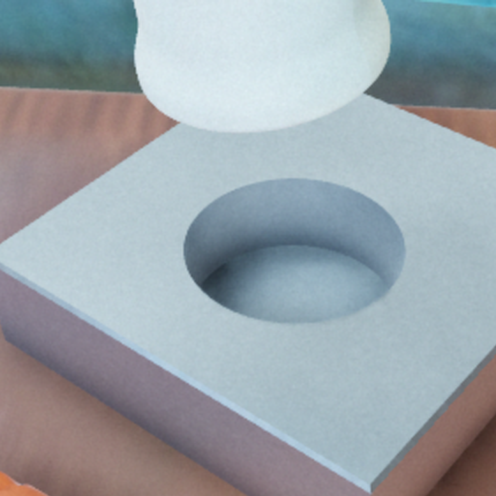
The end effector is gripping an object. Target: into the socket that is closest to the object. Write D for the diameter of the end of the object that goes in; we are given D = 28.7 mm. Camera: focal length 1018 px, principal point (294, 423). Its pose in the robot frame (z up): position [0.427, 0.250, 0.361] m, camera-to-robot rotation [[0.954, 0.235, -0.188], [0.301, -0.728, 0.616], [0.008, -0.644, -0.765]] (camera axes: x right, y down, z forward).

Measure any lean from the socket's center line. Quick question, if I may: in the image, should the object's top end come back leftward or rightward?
It should come back 7° rightward.
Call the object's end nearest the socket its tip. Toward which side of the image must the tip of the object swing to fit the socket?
Left
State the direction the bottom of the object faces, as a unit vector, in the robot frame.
[0.11, 0.06, -0.99]
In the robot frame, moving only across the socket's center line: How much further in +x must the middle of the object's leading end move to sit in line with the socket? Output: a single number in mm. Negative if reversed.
3.4
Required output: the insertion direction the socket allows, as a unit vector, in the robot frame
[0.00, 0.00, -1.00]
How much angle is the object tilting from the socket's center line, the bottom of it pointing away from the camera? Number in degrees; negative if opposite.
2
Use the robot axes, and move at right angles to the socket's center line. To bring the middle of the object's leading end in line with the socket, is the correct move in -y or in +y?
+y
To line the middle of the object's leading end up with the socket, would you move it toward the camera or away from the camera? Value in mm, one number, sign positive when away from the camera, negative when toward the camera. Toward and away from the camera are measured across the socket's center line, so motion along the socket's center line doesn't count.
0.1
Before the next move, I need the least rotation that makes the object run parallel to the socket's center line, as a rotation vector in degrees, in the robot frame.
[-4, 6, 0]
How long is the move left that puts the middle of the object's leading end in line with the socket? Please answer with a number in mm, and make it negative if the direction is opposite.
-3.6
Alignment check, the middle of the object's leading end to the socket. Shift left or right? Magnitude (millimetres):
3.6 mm right
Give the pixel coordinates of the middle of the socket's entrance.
(294, 246)
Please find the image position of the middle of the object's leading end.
(264, 59)
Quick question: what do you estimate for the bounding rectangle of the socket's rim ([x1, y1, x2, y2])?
[183, 178, 405, 323]
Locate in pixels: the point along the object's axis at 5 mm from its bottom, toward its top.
(257, 18)
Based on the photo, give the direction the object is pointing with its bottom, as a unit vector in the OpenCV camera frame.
[0.12, 0.62, 0.78]
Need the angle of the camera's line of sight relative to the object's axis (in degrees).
59
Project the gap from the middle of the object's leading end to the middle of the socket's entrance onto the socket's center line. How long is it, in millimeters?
27.3 mm
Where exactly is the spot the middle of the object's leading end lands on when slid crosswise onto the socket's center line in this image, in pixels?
(296, 59)
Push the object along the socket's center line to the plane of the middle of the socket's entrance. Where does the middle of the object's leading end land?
(267, 246)
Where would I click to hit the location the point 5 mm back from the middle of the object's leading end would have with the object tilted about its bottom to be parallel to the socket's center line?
(263, 17)
